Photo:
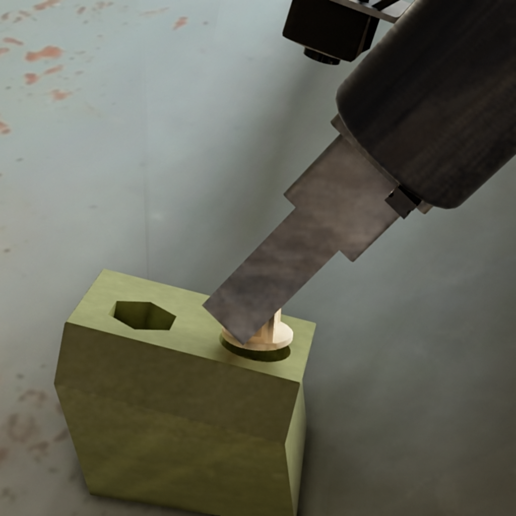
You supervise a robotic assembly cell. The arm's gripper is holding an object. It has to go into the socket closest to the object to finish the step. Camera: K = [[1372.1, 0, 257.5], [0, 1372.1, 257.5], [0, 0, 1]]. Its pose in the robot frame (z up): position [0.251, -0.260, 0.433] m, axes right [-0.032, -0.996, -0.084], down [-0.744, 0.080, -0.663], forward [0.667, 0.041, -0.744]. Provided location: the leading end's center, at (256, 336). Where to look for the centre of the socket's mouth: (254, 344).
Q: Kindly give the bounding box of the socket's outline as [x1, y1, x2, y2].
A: [218, 327, 290, 362]

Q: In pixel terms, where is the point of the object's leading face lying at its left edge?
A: (221, 332)

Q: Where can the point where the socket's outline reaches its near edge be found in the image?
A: (251, 359)

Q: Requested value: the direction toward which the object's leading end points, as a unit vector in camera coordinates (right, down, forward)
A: [-0.08, 0.94, 0.34]

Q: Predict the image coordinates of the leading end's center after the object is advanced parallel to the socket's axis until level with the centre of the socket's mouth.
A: (253, 349)

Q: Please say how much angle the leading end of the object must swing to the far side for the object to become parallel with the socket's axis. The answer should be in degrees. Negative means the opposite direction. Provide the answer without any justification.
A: 1

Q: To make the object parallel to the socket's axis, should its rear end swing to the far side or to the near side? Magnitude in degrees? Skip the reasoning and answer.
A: 1 degree to the near side

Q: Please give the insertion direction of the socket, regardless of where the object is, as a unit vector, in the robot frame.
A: [-0.43, 0.30, -0.86]

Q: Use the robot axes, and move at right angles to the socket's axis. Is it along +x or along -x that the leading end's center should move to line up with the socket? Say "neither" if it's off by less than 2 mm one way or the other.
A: +x

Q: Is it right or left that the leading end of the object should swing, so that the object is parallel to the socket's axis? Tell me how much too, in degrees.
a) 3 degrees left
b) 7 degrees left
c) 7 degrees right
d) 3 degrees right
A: b

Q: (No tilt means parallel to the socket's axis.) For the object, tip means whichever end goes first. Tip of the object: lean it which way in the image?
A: Left

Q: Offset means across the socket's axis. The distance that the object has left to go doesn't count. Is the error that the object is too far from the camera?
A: No

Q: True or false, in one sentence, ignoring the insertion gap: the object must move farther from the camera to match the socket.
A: True, it must move farther from the camera.

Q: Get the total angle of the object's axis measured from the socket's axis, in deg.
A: 8
